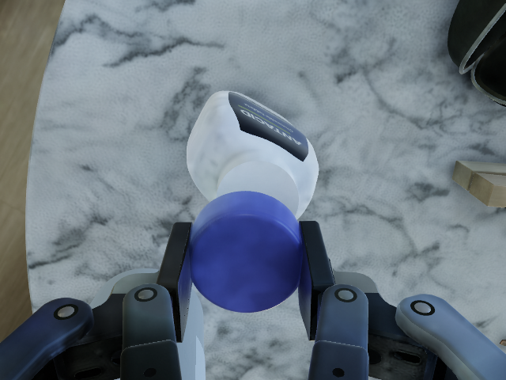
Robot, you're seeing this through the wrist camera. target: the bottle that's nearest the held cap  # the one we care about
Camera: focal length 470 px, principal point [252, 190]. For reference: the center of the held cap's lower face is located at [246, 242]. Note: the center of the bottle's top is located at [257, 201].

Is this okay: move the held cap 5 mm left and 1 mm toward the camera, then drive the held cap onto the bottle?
Not yet. That move goes the wrong way. Swing the held cap's rear end 4° toward the camera, pivoting on its leading end. Shift the held cap 5 mm right and 1 mm toward the camera. Then push it straight on.
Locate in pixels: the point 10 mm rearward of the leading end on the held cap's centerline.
[246, 257]
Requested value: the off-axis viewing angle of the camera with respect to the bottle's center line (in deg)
22
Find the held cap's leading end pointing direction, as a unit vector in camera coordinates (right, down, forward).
[-0.01, -0.40, 0.92]
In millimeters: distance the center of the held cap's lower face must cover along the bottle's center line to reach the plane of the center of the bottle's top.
35 mm
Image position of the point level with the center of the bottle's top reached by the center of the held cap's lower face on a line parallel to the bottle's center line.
[244, 205]
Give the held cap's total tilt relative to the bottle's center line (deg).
4
